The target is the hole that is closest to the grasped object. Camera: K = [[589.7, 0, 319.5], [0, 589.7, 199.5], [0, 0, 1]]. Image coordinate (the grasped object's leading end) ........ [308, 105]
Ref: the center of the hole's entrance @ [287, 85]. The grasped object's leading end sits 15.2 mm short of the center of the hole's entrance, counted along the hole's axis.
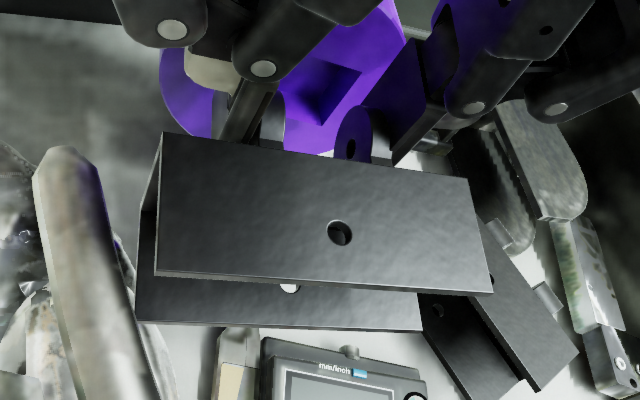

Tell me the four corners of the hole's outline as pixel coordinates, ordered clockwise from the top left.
[244, 35], [362, 72], [322, 126], [212, 98]
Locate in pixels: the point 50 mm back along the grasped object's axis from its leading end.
[322, 277]
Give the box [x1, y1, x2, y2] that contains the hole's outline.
[212, 35, 362, 126]
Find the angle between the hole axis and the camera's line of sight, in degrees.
46 degrees
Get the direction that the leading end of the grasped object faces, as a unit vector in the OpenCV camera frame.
[-0.08, -0.88, 0.46]
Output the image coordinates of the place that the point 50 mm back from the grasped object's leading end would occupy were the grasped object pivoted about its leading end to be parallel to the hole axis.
[334, 267]
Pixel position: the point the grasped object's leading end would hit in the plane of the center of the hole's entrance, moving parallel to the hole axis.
[301, 66]
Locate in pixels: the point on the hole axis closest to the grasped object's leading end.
[292, 124]
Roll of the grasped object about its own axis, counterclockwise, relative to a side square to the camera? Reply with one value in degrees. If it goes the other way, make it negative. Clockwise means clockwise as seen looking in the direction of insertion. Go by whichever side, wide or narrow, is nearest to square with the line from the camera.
-24
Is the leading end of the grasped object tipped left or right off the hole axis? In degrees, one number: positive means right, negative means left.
4
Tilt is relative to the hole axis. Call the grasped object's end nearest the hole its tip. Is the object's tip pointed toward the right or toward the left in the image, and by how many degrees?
Toward the right, 4°
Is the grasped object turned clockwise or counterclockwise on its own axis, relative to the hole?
Counterclockwise
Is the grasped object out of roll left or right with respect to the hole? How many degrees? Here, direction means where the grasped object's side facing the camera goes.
Left, 6 degrees
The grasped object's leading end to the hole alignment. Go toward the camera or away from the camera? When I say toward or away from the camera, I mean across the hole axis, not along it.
Away
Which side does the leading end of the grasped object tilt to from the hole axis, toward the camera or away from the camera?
Toward
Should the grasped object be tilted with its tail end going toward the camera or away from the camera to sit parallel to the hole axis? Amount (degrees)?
Toward, 5 degrees
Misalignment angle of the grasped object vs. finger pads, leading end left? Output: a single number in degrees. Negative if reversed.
0
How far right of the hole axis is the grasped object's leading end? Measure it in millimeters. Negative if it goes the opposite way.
5.1
